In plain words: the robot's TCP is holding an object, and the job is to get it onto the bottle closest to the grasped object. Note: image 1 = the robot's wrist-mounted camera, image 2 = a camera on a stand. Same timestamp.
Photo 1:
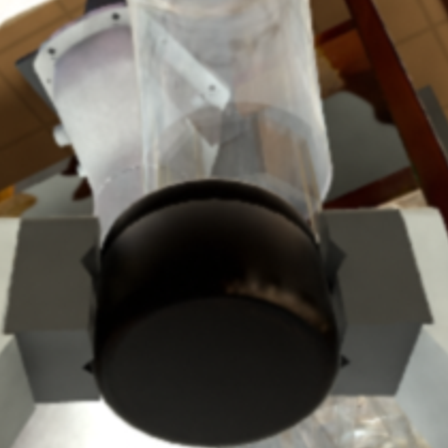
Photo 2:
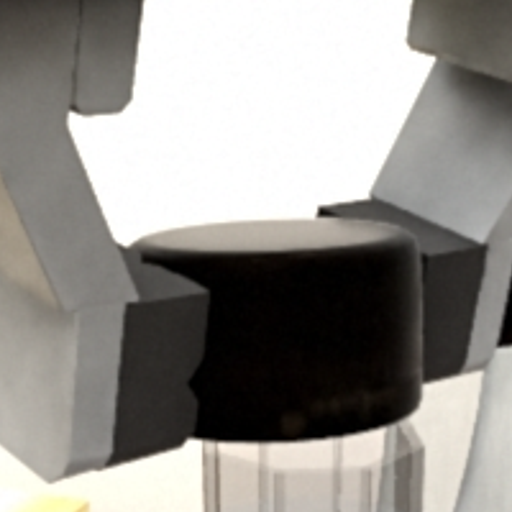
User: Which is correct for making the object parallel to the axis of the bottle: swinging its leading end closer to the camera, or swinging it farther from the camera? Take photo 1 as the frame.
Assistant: Closer
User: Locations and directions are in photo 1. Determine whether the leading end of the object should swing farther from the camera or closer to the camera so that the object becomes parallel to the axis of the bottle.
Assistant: Closer
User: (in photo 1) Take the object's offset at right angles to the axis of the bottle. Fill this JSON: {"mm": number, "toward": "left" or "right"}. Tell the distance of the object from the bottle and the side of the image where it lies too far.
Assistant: {"mm": 5, "toward": "left"}
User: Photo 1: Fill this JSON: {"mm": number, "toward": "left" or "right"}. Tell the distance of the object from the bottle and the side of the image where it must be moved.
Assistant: {"mm": 5, "toward": "right"}
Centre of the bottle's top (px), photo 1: (242, 237)
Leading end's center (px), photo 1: (209, 264)
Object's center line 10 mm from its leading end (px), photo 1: (213, 322)
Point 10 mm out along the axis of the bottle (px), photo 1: (248, 294)
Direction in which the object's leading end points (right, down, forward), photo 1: [-0.01, -0.47, 0.88]
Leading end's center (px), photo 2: (276, 404)
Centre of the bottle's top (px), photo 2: (310, 435)
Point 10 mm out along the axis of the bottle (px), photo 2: (310, 345)
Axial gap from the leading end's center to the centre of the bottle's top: 5 mm
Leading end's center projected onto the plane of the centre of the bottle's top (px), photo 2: (276, 446)
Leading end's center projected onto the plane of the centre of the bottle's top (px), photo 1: (207, 240)
